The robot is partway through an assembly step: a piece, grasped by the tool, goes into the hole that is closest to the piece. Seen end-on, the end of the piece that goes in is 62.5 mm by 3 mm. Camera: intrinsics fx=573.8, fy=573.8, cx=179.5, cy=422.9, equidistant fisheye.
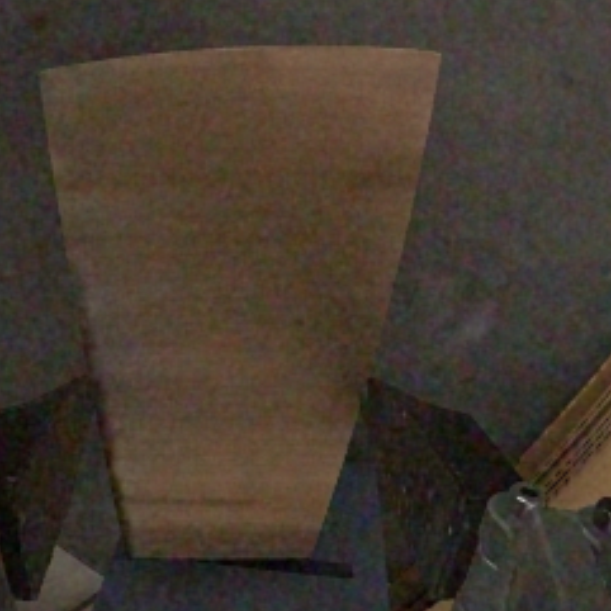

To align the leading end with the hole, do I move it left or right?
right

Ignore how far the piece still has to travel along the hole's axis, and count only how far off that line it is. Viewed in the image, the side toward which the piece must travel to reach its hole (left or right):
Right

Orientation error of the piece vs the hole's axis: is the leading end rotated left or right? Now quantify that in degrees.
1.4° left

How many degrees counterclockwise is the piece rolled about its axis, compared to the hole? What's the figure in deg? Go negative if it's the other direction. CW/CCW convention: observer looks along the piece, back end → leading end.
9.0

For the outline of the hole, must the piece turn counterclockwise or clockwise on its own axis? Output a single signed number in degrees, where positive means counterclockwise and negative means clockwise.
-9.0

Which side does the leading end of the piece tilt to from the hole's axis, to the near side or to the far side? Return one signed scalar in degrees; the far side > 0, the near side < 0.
14.4

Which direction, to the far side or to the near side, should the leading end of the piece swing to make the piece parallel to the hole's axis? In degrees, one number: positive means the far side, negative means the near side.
-14.4

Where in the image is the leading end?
(218, 557)

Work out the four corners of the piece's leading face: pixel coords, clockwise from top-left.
(127, 551), (308, 553), (309, 561), (126, 559)

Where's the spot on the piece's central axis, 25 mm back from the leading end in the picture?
(221, 518)

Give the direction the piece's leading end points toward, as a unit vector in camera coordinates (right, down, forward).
[0.02, 0.66, 0.75]

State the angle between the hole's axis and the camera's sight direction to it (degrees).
42.5

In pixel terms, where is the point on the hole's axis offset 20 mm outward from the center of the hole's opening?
(262, 519)

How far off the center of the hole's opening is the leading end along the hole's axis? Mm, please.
1.3 mm

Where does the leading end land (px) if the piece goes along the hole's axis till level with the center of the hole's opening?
(218, 560)

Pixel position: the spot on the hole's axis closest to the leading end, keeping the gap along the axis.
(257, 559)
